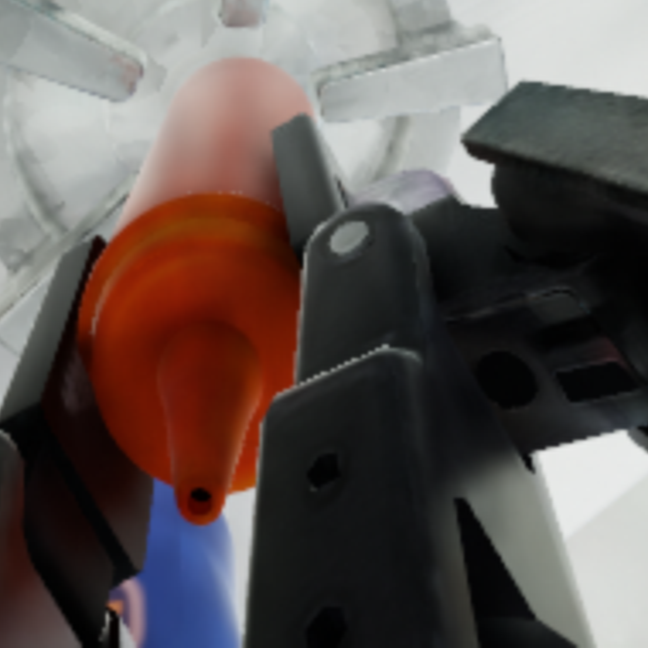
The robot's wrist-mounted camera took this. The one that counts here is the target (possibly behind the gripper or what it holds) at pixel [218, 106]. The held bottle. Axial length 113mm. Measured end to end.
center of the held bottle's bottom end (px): [240, 133]
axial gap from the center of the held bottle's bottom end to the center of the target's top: 15 mm
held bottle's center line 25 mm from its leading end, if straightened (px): [260, 187]
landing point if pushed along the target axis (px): [231, 107]
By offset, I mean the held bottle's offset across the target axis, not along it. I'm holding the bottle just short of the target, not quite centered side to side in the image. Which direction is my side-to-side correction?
Leftward.
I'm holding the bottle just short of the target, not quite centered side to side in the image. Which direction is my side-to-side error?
Rightward.
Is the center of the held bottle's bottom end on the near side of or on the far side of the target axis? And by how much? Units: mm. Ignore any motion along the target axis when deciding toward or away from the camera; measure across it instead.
1 mm to the far side
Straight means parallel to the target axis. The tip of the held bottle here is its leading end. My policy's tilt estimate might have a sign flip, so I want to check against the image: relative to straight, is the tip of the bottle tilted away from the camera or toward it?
The tip is tilted away from the camera.
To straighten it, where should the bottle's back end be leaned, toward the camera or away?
It should be leaned away from the camera.
